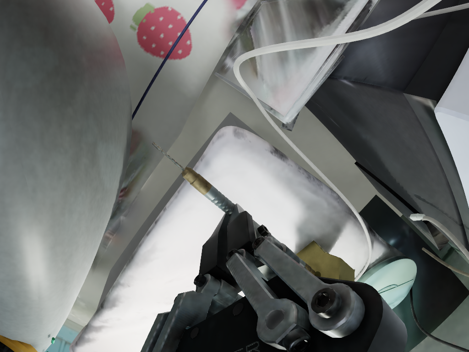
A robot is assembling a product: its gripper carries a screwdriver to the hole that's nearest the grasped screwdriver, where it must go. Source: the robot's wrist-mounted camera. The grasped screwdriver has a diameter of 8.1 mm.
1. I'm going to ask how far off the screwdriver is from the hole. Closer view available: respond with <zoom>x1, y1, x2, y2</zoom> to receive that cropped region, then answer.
<zoom>260, 230, 360, 330</zoom>
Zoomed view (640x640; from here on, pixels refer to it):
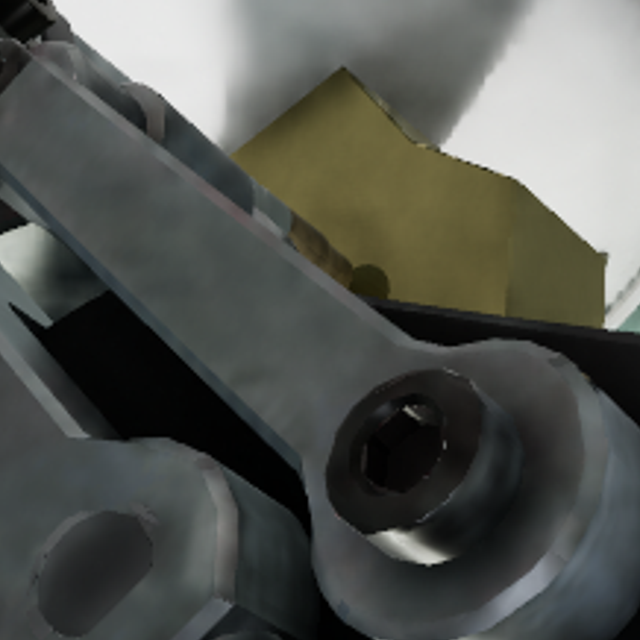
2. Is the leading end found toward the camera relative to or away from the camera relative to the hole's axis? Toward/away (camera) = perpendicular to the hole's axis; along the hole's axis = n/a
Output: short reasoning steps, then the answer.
Leading end at (334, 282), hole at (359, 296)
Gap along the axis ≈ 2.2 mm
Pushed straight in, it lands at (342, 288)
Its miss has a component of 18.5 px away from the camera
Scale that way ≈ 5.55 px/mm
Offset = 18.5 / 5.55 = 3.3 mm
=> Away
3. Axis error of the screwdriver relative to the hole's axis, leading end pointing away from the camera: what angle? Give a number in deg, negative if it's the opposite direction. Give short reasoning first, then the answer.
Leading end at (334, 282)
10 mm back along its center line: (296, 253)
If it were straight, that would be at (295, 255)
The difference has a component of 0.0 px away from the camera
At about 5.56 px/mm, that's 0.0 / 5.56 = 0.0 mm
Its rear end leans asin(0.0 / 10) = 0° that way
=> 0
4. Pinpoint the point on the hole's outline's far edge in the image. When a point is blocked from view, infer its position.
(337, 281)
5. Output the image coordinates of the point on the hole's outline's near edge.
(381, 312)
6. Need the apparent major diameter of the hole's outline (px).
71
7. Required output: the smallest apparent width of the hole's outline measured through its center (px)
53
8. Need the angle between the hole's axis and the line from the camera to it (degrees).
39
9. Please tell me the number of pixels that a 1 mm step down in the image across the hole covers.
7.5
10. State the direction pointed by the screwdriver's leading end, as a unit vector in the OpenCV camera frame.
[0.69, 0.63, 0.36]
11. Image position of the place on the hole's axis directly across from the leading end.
(350, 291)
